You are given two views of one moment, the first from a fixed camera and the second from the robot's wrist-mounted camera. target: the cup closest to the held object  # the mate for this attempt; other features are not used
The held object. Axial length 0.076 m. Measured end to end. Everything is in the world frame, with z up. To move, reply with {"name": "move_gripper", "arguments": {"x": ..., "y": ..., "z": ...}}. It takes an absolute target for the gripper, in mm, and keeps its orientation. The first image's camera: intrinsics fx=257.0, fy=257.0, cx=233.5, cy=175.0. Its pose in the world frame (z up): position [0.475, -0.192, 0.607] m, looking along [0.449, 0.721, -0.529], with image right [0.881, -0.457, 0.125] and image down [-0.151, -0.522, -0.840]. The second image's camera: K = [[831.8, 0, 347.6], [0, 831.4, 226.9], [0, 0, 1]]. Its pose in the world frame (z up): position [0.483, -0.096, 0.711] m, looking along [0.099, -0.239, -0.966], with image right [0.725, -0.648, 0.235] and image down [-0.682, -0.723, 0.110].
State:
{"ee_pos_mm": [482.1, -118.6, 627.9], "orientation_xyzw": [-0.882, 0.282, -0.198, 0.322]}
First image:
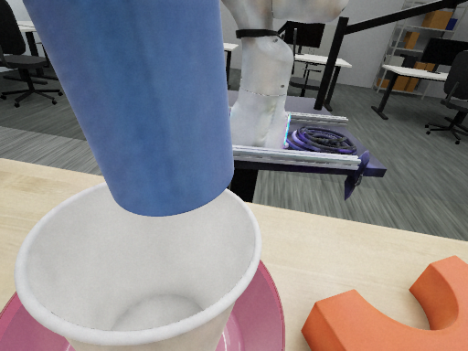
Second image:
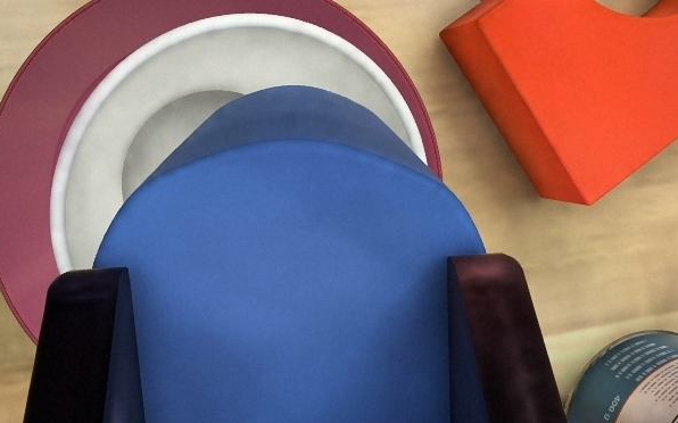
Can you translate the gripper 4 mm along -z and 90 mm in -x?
{"name": "move_gripper", "arguments": {"x": 392.1, "y": -118.6, "z": 623.9}}
